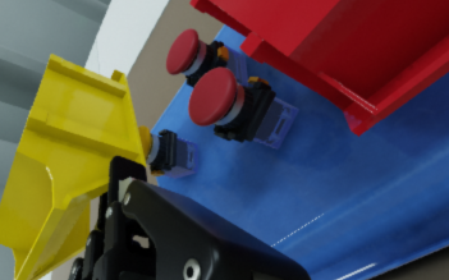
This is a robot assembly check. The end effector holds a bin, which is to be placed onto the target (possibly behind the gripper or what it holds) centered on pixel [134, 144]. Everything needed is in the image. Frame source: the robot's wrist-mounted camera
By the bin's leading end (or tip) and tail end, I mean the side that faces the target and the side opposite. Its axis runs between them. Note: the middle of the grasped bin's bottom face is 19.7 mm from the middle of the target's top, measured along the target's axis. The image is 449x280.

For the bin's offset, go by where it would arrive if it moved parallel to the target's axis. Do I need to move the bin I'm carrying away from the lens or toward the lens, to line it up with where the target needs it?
I need to move it toward the lens.
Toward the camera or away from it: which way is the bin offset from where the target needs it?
Away
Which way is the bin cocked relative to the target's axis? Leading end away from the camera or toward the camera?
Toward
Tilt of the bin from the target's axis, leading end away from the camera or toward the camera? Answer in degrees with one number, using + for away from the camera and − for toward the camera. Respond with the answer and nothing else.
-2
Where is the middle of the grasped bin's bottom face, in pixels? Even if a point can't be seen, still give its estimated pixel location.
(107, 153)
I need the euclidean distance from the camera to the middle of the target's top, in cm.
24.2 cm
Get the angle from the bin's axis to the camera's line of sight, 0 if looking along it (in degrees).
73°
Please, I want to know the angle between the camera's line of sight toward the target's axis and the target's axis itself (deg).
65°
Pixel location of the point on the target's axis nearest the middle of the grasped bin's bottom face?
(116, 139)
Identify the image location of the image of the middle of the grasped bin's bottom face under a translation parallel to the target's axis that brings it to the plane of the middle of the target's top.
(125, 158)
